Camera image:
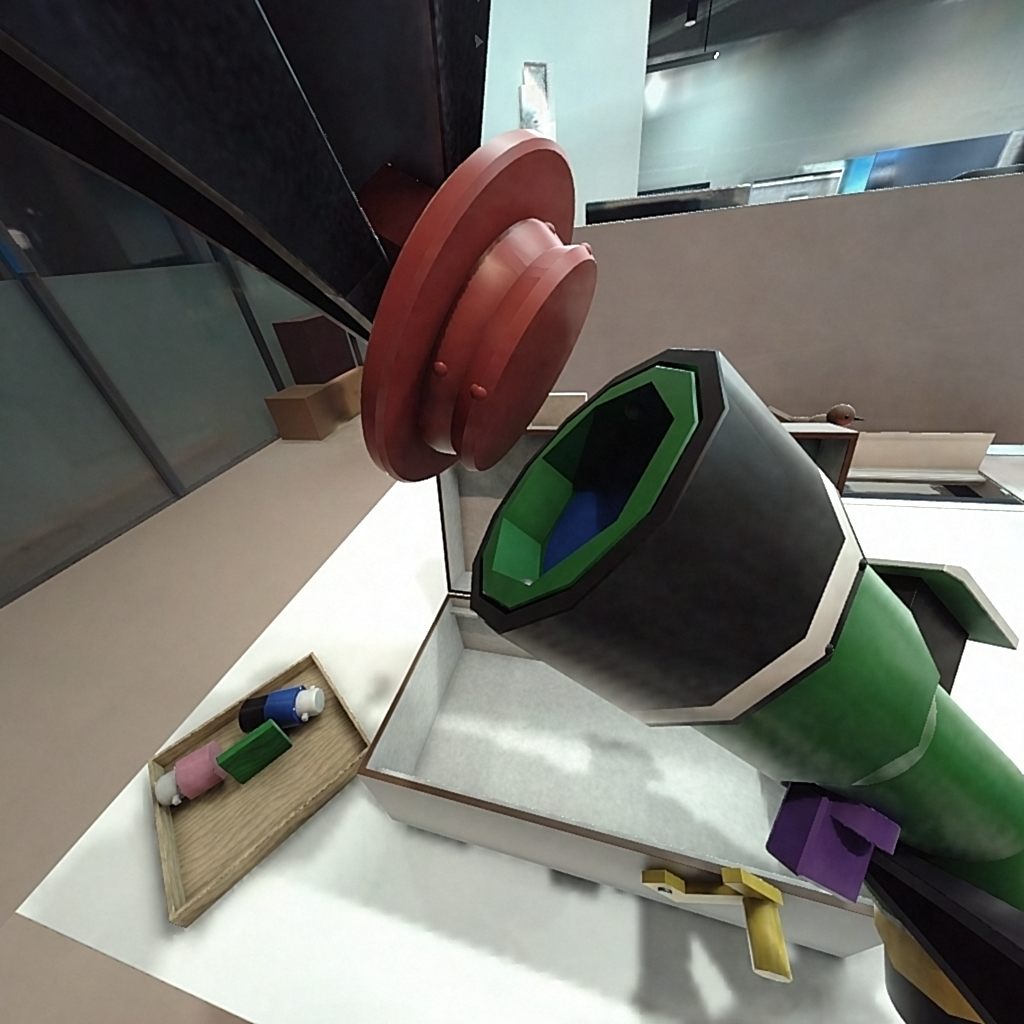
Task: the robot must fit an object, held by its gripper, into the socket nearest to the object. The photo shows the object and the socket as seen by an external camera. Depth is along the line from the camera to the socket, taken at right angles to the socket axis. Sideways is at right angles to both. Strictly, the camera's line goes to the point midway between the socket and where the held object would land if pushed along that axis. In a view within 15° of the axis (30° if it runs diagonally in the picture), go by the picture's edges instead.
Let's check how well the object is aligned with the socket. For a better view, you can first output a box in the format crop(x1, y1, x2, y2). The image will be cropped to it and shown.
crop(240, 120, 860, 740)
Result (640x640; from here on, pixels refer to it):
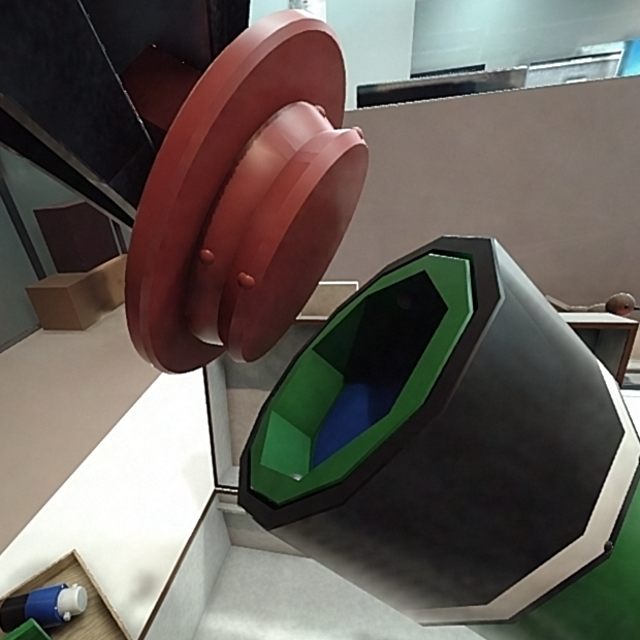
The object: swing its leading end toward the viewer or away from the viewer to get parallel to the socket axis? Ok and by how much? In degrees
22° away
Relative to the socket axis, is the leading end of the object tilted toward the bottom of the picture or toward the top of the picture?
up
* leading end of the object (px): [305, 266]
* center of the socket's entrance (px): [338, 371]
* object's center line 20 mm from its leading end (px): [211, 209]
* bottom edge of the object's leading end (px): [246, 368]
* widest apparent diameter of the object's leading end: 263 px
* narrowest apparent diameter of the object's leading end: 57 px
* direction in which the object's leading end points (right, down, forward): [0.83, 0.54, -0.10]
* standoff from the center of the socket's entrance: 16.0 mm
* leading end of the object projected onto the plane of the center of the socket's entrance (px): [369, 325]
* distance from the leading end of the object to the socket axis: 10.6 mm
